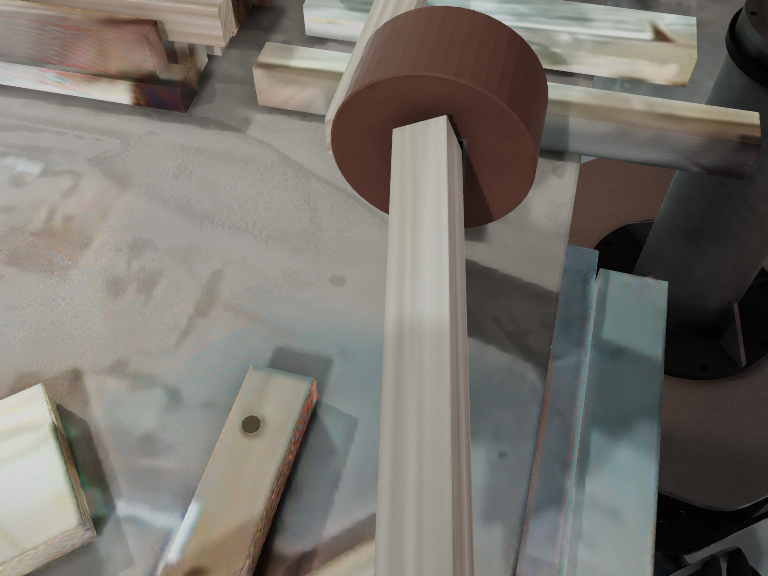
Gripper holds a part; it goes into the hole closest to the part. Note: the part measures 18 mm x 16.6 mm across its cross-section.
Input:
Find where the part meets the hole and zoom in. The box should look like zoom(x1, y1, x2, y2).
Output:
zoom(210, 0, 590, 380)
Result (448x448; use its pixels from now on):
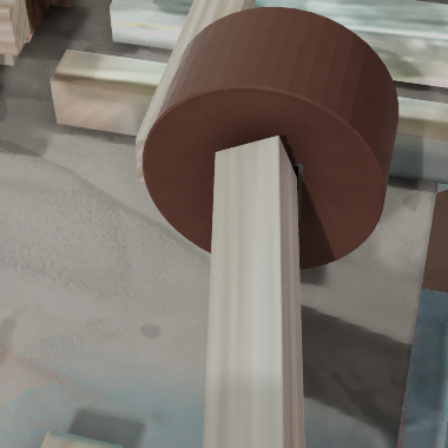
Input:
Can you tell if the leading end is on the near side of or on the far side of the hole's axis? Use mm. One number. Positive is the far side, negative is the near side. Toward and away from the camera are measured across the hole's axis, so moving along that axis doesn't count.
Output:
-14.6
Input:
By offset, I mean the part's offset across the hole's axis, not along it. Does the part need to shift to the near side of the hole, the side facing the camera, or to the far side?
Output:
far
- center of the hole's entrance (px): [260, 188]
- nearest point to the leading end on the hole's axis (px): [255, 204]
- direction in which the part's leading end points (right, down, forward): [0.04, -0.82, 0.57]
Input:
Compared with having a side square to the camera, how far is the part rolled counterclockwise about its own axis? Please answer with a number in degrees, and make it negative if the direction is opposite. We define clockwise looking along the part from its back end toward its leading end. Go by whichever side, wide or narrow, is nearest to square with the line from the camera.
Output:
19
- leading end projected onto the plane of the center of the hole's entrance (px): [261, 149]
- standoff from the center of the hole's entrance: 6.4 mm
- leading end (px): [256, 164]
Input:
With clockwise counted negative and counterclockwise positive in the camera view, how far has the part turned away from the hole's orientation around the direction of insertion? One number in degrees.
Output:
+18°
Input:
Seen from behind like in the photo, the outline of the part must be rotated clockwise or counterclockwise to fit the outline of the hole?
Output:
clockwise
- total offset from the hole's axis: 14.8 mm
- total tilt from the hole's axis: 12°
